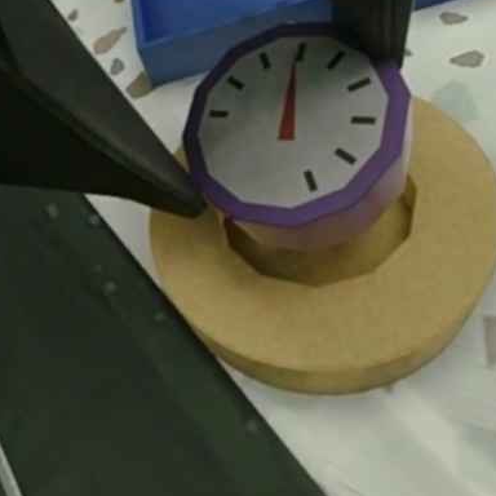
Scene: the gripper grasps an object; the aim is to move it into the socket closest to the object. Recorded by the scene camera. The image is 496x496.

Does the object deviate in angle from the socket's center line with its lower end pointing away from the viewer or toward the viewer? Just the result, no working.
Away

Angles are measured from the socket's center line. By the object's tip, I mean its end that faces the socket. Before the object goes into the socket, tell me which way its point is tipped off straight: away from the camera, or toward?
Away

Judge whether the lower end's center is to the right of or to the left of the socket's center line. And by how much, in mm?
0.7 mm left

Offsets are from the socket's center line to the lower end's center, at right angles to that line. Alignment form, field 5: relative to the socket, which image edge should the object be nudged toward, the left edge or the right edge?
Right edge

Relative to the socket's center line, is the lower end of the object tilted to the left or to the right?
Right

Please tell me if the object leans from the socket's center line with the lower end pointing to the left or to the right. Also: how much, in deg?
9° right
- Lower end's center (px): (305, 157)
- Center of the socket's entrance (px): (312, 196)
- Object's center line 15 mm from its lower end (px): (291, 128)
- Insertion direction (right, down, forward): [0.21, 0.54, 0.81]
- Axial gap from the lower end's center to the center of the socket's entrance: 16.6 mm
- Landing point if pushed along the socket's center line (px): (309, 196)
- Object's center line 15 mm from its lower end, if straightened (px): (301, 112)
